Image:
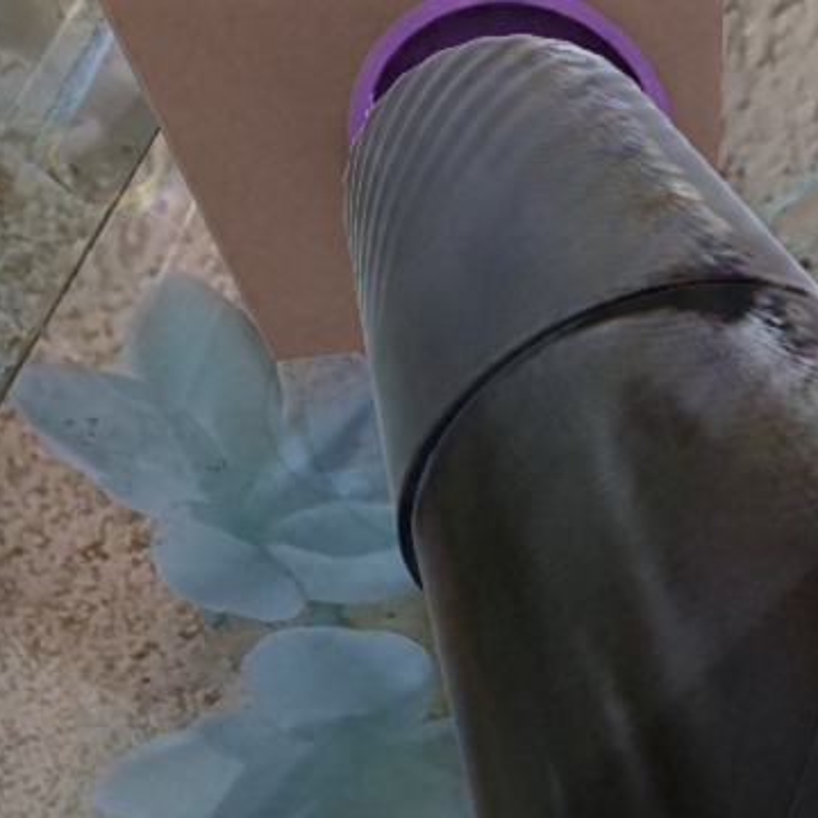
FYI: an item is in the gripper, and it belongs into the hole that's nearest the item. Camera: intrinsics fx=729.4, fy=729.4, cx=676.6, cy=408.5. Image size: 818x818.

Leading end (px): (523, 211)
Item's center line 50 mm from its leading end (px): (581, 329)
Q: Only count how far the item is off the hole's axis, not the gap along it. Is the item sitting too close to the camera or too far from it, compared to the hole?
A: Too close
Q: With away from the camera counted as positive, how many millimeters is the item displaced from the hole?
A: -3.9 mm
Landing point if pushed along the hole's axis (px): (516, 147)
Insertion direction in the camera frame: [-0.20, -0.66, 0.72]
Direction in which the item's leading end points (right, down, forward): [-0.37, -0.64, 0.67]
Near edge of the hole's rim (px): (503, 1)
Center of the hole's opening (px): (519, 160)
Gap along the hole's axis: 38.6 mm
